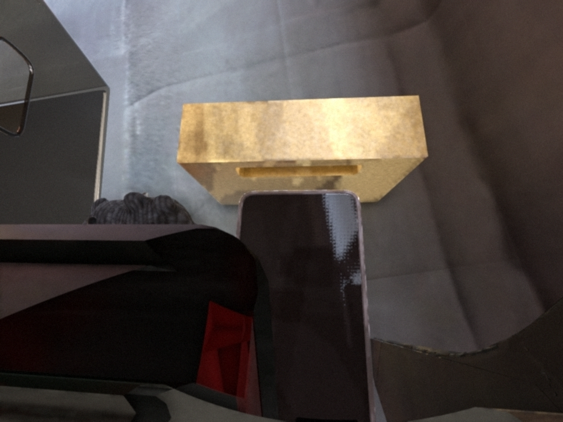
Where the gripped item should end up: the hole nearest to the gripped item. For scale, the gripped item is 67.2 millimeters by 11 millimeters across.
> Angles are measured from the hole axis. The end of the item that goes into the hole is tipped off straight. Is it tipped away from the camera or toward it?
away

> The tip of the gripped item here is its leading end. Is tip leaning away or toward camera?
away

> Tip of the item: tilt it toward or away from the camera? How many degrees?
Toward, 4°

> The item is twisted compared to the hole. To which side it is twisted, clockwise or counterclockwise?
Counterclockwise

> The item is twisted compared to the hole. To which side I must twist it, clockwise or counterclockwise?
Clockwise

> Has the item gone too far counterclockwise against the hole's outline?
Yes
